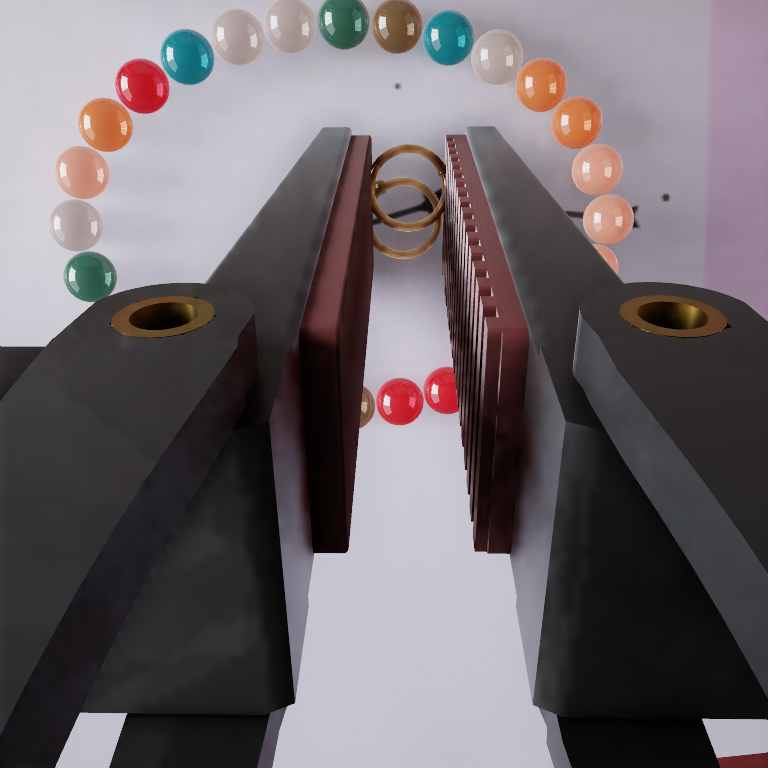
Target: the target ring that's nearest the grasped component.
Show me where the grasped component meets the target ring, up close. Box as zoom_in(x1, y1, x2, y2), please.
zoom_in(290, 40, 560, 310)
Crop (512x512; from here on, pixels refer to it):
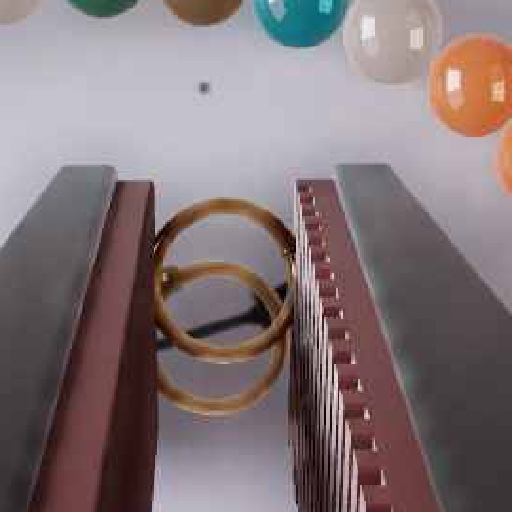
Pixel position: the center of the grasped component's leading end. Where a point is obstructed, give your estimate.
(228, 279)
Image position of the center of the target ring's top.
(212, 334)
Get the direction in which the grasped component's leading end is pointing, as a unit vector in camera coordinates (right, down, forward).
[0.02, -0.24, 0.97]
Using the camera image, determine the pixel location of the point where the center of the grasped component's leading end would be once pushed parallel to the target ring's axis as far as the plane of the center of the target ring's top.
(223, 281)
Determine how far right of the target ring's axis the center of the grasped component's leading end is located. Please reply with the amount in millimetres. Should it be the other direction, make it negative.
0.9
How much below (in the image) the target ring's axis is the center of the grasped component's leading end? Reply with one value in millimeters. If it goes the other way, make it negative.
-4.2
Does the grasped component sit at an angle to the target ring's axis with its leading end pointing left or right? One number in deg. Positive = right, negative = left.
5.2
